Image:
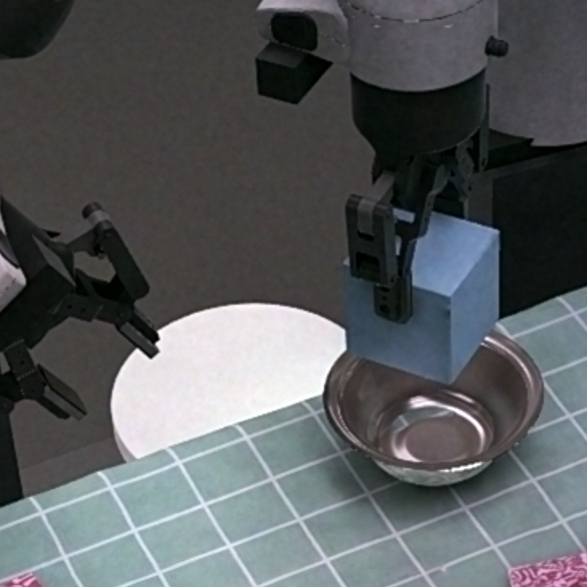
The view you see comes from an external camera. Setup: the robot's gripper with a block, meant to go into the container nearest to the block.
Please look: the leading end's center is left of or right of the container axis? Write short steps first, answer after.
Leading end at [422, 335], container at [432, 392]
Gap along the axis ≈ 47.7 mm
Pushed straight in, it lands at [423, 391]
Its miss has a component of 8.9 px left
Scale that way ≈ 1.63 px/mm
Offset = 8.9 / 1.63 = 5.5 mm
So: left

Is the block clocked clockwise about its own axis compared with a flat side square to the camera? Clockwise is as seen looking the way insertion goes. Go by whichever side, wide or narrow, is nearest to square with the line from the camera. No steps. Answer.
yes

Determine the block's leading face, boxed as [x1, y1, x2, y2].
[344, 287, 500, 386]

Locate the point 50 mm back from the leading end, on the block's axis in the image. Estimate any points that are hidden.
[422, 271]

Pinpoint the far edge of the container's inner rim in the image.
[431, 319]

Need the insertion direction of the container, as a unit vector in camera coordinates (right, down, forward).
[0.10, 0.68, 0.72]
